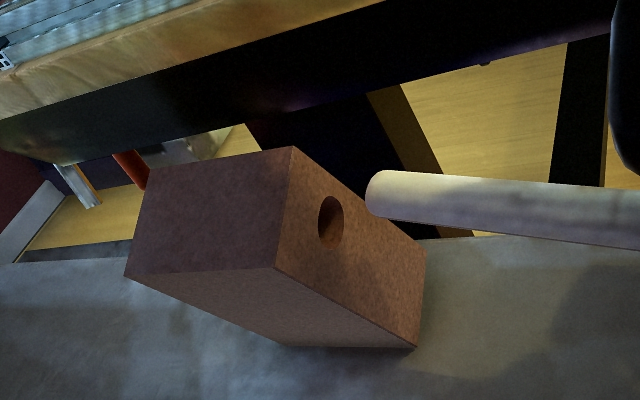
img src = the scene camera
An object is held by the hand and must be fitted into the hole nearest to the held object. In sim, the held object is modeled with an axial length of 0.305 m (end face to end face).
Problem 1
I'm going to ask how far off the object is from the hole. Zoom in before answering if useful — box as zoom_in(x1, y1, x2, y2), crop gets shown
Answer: zoom_in(250, 60, 490, 300)
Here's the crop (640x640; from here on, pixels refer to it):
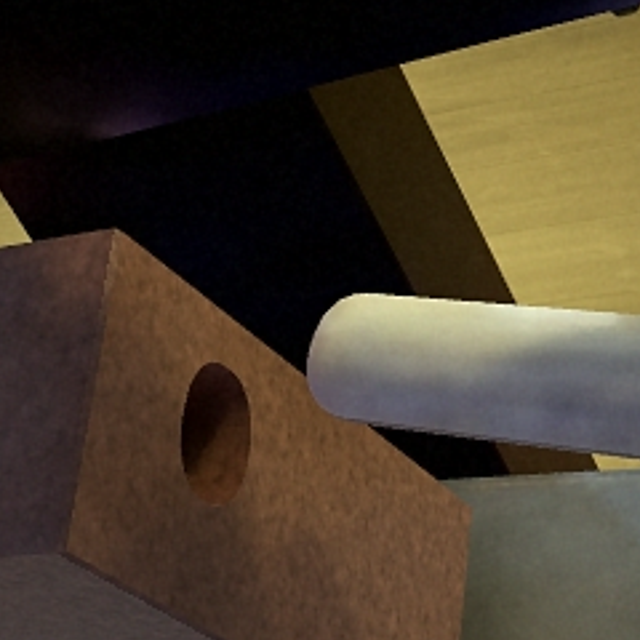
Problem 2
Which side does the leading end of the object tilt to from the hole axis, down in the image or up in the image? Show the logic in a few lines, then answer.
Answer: Leading end at (321, 353)
20 mm back along its center line: (529, 375)
If it were straight, that would be at (535, 329)
The difference has a component of 45.4 px down in the image
At about 12.38 px/mm, that's 45.4 / 12.38 = 3.7 mm
Its back end leans asin(3.7 / 20) = 11° that way, so its leading end points up in the image
Final answer: Up
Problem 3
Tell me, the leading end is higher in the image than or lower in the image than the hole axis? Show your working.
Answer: Leading end at (321, 353), hole at (216, 434)
Gap along the axis ≈ 11.1 mm
Pushed straight in, it lands at (214, 366)
Its miss has a component of 68.1 px up in the image
Scale that way ≈ 11.19 px/mm
Offset = 68.1 / 11.19 = 6.1 mm
Final answer: Higher
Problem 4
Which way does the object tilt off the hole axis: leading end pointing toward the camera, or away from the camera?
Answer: Away
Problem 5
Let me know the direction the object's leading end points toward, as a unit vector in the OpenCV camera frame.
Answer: [-0.80, -0.09, 0.60]
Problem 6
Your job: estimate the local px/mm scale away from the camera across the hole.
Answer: 6.1
